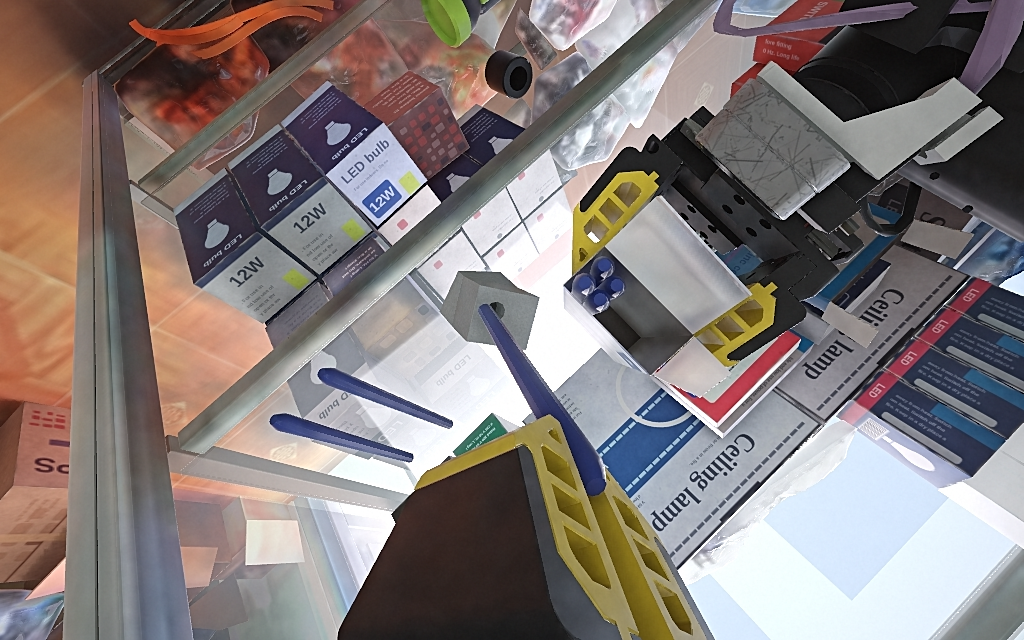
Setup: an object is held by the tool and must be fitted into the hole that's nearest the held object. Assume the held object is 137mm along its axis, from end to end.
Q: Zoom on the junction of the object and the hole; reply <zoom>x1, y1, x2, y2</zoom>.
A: <zoom>450, 260, 550, 360</zoom>
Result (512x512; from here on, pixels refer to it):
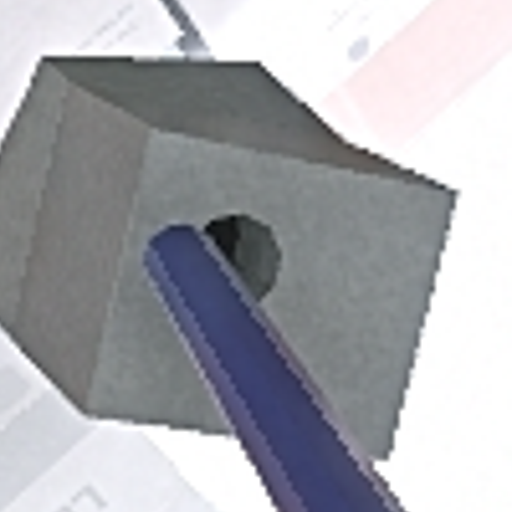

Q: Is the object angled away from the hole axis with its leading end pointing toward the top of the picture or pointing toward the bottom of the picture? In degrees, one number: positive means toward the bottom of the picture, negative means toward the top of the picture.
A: -6

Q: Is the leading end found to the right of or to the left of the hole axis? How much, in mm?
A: 7.6 mm left

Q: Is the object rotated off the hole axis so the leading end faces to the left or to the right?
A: Right

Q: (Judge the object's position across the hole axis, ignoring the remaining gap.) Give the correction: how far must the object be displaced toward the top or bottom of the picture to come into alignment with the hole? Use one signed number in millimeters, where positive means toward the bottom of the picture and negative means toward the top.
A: +2.2 mm

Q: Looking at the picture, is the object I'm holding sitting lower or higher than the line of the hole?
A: higher
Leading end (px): (179, 258)
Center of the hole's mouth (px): (233, 263)
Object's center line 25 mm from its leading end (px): (233, 344)
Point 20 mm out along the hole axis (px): (297, 306)
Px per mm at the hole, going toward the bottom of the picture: 8.8
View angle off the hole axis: 23°
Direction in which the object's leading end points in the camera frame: [-0.26, -0.35, 0.90]
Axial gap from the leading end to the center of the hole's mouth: 4.4 mm
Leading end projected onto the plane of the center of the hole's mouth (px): (167, 249)
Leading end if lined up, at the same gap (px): (247, 272)
